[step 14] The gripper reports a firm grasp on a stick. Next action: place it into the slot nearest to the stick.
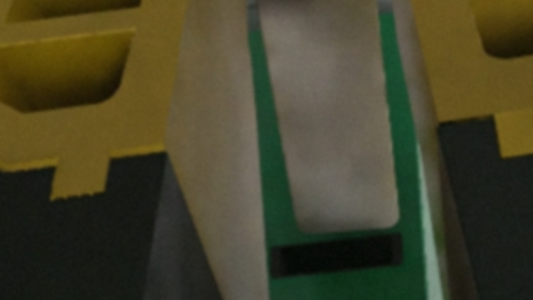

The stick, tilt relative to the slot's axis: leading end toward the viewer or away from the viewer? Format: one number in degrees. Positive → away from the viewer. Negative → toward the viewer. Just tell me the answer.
1

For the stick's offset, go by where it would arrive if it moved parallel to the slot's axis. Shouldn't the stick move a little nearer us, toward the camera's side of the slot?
Yes

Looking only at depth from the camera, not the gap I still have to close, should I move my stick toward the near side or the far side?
Toward the near side.

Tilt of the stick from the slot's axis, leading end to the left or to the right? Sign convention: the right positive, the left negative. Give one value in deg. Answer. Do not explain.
-4

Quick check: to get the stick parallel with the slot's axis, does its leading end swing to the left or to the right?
Right

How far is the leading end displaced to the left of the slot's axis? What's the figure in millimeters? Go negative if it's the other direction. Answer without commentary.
-2.8

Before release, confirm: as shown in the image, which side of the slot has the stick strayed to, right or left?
Right

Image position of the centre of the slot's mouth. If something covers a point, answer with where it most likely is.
[335, 255]

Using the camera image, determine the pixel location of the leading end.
[348, 223]

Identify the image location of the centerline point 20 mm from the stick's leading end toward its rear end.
[334, 125]

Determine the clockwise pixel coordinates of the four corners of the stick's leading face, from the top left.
[298, 218], [397, 210], [399, 228], [298, 236]

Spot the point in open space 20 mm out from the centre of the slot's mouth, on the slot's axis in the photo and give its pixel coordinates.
[308, 160]

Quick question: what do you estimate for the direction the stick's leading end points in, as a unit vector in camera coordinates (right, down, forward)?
[0.13, 0.73, 0.67]

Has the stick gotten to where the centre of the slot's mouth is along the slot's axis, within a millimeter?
No

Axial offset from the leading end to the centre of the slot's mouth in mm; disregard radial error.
3.6 mm
